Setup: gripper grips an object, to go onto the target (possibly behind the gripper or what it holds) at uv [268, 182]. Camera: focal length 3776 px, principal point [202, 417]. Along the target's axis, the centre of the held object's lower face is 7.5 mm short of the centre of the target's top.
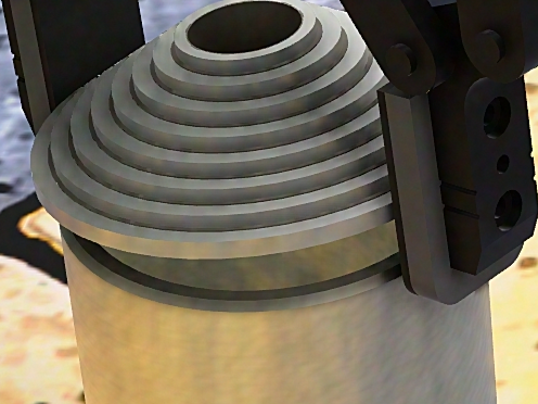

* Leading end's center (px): [263, 143]
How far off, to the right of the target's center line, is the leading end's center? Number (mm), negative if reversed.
-0.2
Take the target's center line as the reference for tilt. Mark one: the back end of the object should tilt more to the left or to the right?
right
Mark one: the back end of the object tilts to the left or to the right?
left
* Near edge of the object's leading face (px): [274, 256]
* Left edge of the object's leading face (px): [33, 178]
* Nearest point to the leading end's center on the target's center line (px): [264, 144]
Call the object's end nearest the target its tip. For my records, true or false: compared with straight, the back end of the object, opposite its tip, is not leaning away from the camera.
False
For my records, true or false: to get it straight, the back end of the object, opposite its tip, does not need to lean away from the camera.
True
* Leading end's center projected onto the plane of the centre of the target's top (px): [267, 182]
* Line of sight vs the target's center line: 57°
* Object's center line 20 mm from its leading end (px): [245, 32]
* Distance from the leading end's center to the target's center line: 0.2 mm
